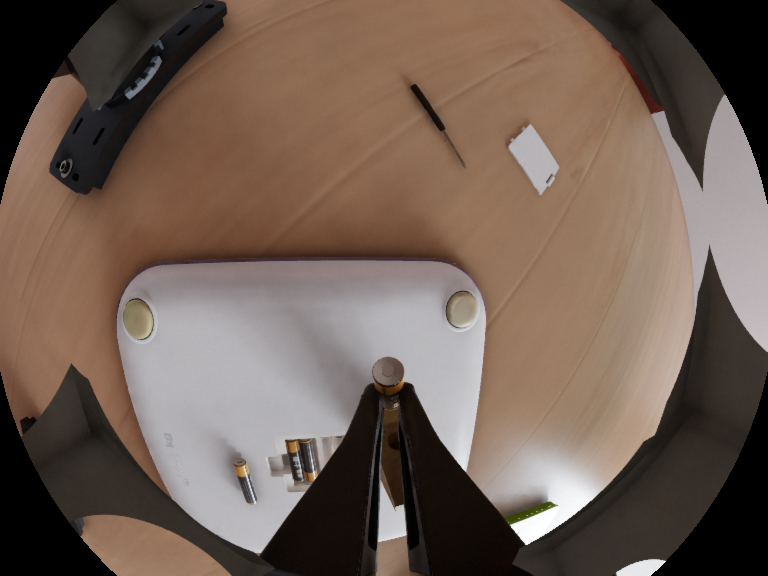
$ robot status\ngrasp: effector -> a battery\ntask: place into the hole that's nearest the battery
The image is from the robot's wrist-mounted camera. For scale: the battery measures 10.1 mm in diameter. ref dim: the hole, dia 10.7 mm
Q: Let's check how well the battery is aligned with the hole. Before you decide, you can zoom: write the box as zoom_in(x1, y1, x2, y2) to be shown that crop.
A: zoom_in(300, 260, 490, 450)
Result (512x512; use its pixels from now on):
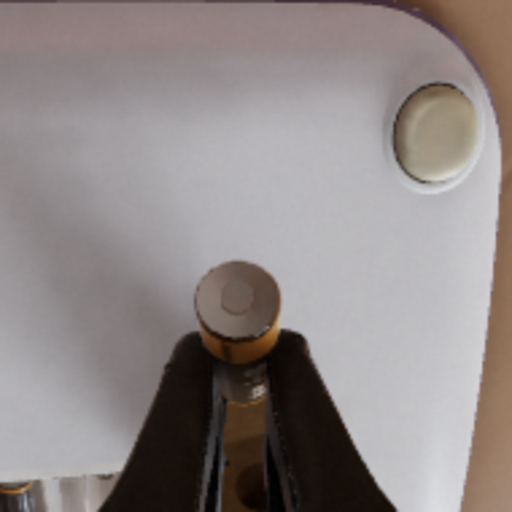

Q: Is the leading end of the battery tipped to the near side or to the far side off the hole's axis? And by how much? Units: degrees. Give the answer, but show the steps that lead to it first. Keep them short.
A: If it were straight, the battery would be seen about 32° from end-on
It's seen about 12° from end-on
Its tail end leans 32 - 12 = 20° to the near side, so its leading end points to the far side
Answer: 20° to the far side

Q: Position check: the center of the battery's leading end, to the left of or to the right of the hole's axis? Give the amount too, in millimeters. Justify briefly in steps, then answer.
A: Leading end at x=244, y=377, hole at x=262, y=486
Gap along the axis ≈ 28.1 mm
Pushed straight in, it lands at x=249, y=449
Its miss has a component of 11.0 px left
Scale that way ≈ 5.15 px/mm
Offset = 11.0 / 5.15 = 2.1 mm
Answer: 2.1 mm left

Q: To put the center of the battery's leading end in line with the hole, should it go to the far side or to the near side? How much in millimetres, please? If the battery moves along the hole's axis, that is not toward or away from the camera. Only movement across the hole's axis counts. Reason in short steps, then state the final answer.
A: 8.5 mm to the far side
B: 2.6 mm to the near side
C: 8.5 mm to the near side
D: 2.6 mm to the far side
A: Leading end at x=244, y=377, hole at x=262, y=486
Gap along the axis ≈ 28.1 mm
Pushed straight in, it lands at x=249, y=449
Its miss has a component of 37.6 px to the far side
Scale that way ≈ 4.44 px/mm
Offset = 37.6 / 4.44 = 8.5 mm
Answer: C
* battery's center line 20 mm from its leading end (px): x=241, y=349
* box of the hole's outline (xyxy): [235, 462, 290, 511]
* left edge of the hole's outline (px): x=234, y=488
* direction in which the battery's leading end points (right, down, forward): [0.04, 0.58, 0.81]
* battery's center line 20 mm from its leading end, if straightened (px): x=238, y=306
